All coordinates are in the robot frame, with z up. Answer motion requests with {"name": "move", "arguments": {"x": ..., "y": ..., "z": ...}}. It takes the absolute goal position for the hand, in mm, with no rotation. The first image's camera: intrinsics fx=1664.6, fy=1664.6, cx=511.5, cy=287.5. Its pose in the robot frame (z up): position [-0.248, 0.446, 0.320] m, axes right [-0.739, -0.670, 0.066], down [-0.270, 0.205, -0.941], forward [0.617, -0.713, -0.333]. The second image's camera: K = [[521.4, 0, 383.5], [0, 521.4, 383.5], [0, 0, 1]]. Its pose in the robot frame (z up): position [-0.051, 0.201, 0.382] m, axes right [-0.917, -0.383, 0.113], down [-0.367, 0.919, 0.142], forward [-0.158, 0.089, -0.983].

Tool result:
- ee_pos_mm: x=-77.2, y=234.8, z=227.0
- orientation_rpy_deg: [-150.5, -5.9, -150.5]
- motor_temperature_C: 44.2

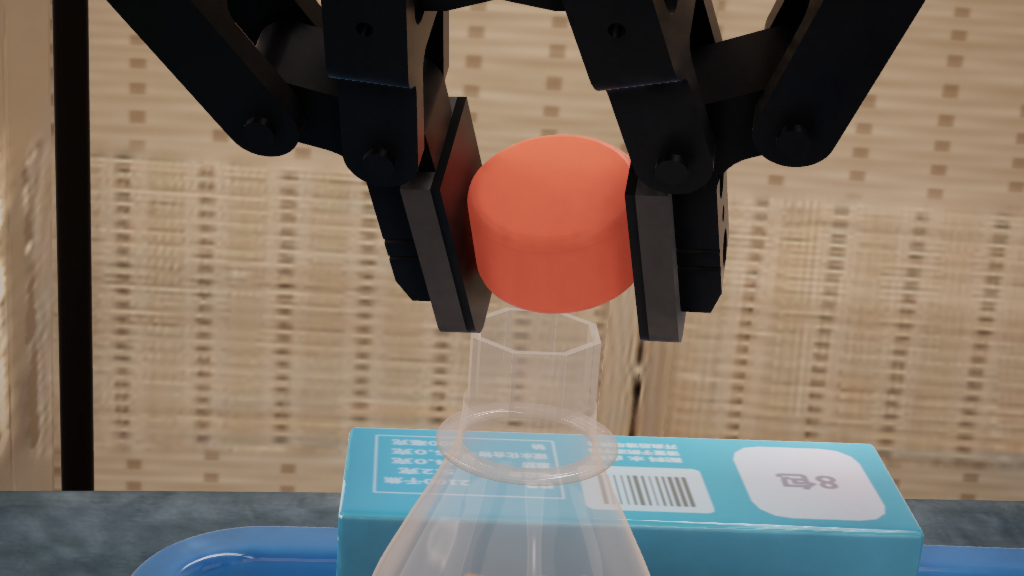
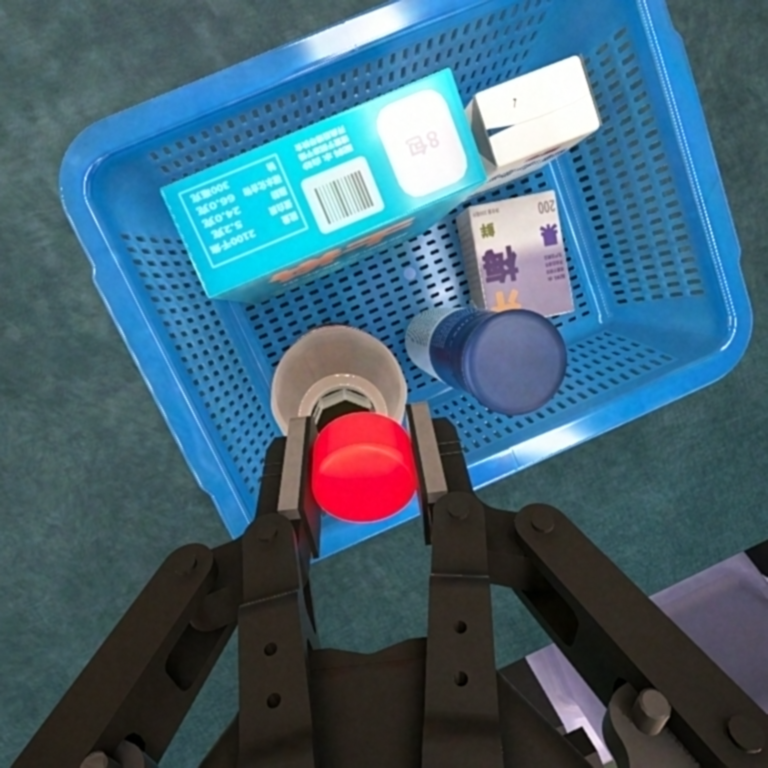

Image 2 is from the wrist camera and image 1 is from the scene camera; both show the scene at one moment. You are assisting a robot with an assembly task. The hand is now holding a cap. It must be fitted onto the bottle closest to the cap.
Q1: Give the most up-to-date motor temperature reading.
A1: 44.2 C
